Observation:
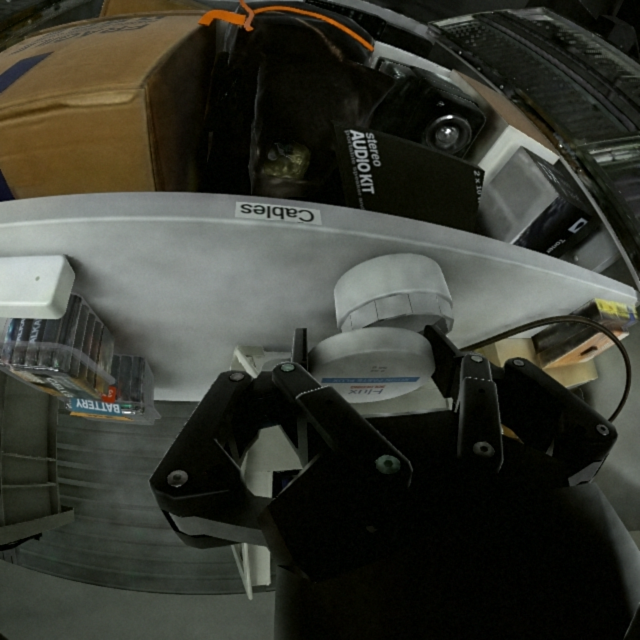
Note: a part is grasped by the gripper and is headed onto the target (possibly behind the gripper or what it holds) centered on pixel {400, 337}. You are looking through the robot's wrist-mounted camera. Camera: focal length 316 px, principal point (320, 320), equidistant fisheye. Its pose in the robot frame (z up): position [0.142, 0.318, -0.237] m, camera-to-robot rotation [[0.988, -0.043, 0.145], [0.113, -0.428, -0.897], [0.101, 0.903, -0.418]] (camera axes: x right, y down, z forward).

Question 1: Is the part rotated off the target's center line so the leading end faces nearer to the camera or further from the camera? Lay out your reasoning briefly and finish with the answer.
If it were straight, the part would be seen about 74° from end-on
It's seen about 64° from end-on
Its back end leans 74 - 64 = 10° nearer to the camera, so its leading end points further from the camera
So: further
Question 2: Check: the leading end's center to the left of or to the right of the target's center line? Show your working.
Leading end at (368, 359), target at (400, 337)
Gap along the axis ≈ 7.8 mm
Pushed straight on, it lands at (366, 344)
Its miss has a component of 34.8 px to the left
Scale that way ≈ 1.96 px/mm
Offset = 34.8 / 1.96 = 17.8 mm
So: left
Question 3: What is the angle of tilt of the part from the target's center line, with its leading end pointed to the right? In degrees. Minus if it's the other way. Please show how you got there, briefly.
Leading end at (368, 359)
10 mm back along its center line: (370, 377)
If it were straight, that would be at (371, 378)
The difference has a component of 0.5 px to the left
At about 2.03 px/mm, that's 0.5 / 2.03 = 0.2 mm
Its back end leans asin(0.2 / 10) = 1° that way, so its leading end points to the right
So: 1
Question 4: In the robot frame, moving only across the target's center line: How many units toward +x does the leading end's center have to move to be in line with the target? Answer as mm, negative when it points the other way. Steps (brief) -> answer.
Move to the right ≈ 17.7 mm, along [0.93, 0.36, 0.00]
Move further from the camera ≈ -1.0 mm, along [0.36, -0.93, 0.00]
x: 17.7 × 0.93 + -1.0 × 0.36 = 16.1 mm
So: 16.1
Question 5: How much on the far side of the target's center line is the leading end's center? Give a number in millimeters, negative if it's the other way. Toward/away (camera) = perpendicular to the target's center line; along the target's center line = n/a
1.0
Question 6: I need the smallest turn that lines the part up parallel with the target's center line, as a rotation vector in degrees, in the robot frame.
[8, 5, 0]
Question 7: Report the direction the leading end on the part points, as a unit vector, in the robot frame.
[0.08, -0.14, -0.99]
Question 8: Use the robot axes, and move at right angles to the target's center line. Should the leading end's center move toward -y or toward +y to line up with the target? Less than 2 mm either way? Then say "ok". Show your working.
Move to the right ≈ 17.7 mm, along [0.93, 0.36, 0.00]
Move further from the camera ≈ -1.0 mm, along [0.36, -0.93, 0.00]
y: 17.7 × 0.36 + -1.0 × -0.93 = 7.3 mm
So: +y
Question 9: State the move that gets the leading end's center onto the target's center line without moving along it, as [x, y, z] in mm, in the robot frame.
[16.2, 7.2, 0.0]
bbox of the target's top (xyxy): [345, 312, 454, 356]
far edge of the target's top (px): (400, 353)
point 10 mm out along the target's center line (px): (404, 356)
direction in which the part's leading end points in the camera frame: [-0.04, -0.83, 0.55]
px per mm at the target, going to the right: 2.0
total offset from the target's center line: 17.8 mm
